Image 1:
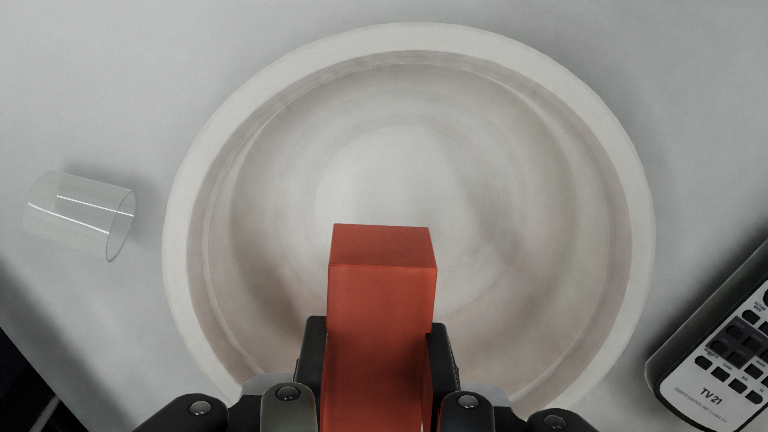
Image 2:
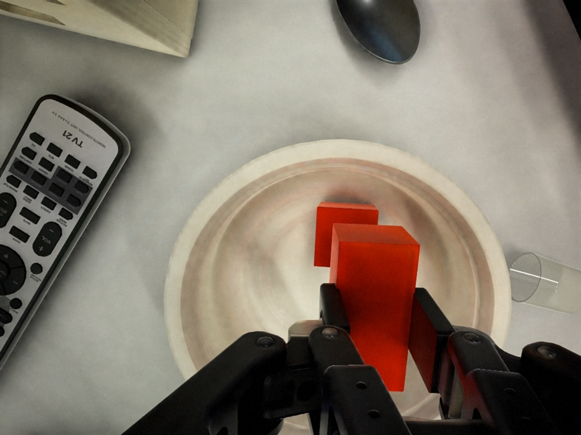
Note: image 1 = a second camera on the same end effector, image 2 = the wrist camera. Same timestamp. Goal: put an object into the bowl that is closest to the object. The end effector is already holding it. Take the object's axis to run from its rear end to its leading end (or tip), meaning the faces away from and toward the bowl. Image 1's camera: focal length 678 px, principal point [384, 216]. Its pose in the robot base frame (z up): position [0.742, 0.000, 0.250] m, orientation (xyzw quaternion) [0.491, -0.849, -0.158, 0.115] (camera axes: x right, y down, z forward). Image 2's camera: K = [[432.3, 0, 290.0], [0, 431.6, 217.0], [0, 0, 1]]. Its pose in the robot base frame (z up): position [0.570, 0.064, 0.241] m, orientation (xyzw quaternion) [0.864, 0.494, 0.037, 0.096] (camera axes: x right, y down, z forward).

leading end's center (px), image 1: [375, 310]
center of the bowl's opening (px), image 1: [411, 275]
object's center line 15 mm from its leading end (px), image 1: [375, 335]
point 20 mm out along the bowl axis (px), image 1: [417, 307]
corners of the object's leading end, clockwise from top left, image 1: [333, 221], [429, 226], [413, 391], [326, 387]
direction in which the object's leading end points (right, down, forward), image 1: [-0.02, -0.37, 0.93]
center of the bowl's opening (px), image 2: [335, 315]
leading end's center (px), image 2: [361, 290]
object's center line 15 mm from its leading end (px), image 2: [367, 304]
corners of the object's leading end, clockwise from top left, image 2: [332, 222], [401, 225], [388, 354], [324, 351]
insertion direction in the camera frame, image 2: [0.03, -0.20, 0.98]
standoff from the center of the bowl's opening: 1 mm
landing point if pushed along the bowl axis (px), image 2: [361, 289]
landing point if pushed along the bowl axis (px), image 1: [375, 309]

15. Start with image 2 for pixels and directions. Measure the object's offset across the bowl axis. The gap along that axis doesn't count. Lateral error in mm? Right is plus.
14 mm

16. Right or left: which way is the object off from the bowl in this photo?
It's off to the right.

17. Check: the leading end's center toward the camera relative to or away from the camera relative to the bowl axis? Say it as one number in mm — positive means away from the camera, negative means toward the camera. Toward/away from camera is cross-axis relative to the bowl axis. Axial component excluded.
-9

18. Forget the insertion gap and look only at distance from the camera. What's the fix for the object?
Move it away from the camera.
